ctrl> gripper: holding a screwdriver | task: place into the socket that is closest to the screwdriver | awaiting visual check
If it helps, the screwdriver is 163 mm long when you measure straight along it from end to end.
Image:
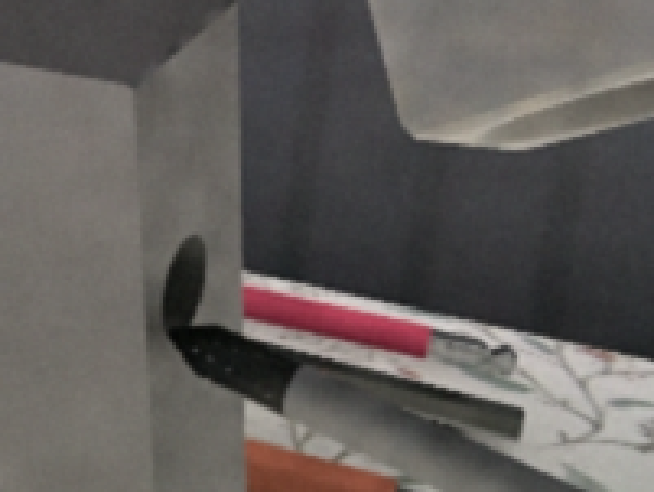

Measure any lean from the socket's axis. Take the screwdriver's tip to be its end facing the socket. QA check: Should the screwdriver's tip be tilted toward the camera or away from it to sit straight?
The tip should be tilted 4° toward the camera.
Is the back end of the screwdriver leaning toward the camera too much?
Yes
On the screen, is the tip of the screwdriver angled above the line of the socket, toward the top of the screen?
Yes
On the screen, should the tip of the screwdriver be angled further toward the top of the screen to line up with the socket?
No
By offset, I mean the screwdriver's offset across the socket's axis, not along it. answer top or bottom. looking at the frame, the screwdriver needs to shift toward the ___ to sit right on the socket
top
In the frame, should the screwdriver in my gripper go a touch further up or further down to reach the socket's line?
up
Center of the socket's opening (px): (184, 286)
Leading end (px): (170, 332)
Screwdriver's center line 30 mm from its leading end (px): (447, 461)
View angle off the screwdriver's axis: 64 degrees
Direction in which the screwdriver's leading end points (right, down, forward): [-0.78, -0.26, 0.57]
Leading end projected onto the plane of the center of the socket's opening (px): (169, 332)
